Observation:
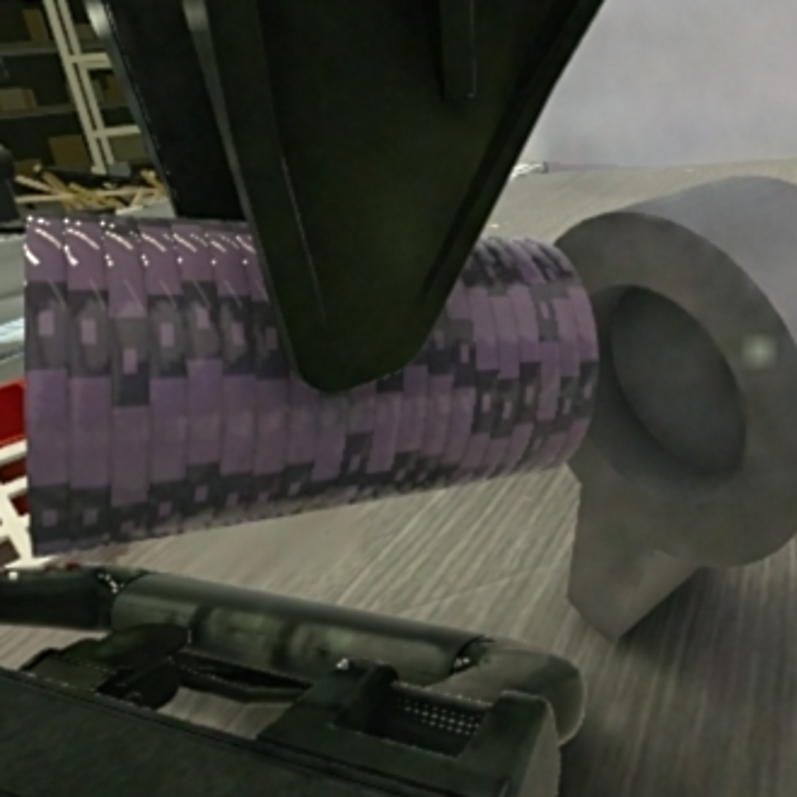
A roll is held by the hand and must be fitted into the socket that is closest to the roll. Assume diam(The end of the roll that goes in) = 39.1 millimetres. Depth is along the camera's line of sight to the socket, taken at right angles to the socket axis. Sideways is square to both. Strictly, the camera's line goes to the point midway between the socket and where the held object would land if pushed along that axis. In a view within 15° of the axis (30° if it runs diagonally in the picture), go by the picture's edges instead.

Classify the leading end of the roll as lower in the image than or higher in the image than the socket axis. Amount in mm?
Higher, 16 mm

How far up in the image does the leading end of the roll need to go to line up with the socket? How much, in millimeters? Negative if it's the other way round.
-16

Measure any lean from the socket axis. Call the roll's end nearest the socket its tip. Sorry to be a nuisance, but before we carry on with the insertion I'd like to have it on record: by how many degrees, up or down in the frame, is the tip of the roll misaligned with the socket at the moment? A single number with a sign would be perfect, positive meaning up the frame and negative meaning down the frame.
-17°

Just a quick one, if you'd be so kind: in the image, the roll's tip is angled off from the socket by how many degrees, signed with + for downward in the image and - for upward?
+17°

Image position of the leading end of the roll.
(528, 354)

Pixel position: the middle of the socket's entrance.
(645, 396)

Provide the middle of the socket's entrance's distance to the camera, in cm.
13.5 cm

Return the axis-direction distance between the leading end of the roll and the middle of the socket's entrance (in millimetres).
20 mm

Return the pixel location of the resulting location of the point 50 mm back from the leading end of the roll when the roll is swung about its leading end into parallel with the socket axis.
(224, 489)

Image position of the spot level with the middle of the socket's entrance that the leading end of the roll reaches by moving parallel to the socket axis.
(610, 318)
